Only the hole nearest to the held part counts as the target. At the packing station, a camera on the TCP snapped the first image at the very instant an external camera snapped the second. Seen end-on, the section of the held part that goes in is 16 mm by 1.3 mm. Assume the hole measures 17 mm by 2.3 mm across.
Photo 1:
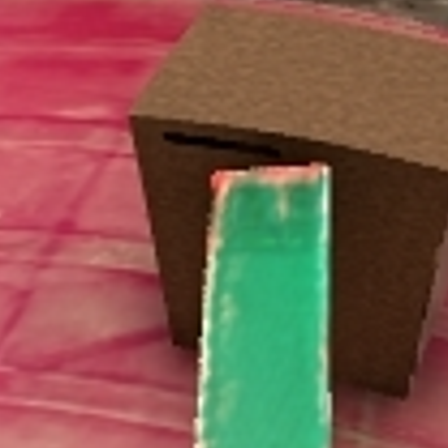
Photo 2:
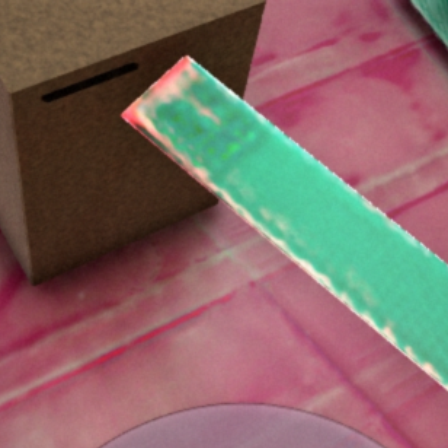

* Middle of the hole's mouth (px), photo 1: (221, 144)
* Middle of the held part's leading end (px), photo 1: (270, 170)
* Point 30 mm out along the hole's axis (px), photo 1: (147, 273)
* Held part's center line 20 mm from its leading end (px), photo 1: (272, 257)
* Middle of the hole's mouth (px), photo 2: (91, 82)
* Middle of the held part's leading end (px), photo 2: (154, 84)
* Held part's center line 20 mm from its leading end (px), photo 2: (249, 159)
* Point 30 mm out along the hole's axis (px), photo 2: (185, 231)
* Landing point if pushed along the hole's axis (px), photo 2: (139, 62)
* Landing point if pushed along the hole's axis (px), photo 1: (281, 151)

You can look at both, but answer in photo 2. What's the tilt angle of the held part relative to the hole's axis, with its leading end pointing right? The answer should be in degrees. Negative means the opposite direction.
-17

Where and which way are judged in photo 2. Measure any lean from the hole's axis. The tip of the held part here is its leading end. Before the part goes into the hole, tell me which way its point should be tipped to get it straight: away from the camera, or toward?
Away

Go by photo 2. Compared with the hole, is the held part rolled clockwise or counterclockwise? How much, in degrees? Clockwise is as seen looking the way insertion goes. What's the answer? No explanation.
7° counterclockwise

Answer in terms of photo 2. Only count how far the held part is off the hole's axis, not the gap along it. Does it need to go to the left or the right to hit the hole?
left

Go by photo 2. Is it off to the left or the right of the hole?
right

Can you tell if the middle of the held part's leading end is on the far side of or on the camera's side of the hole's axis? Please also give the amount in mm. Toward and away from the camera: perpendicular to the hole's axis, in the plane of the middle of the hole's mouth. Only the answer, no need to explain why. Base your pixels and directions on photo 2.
3 mm to the far side
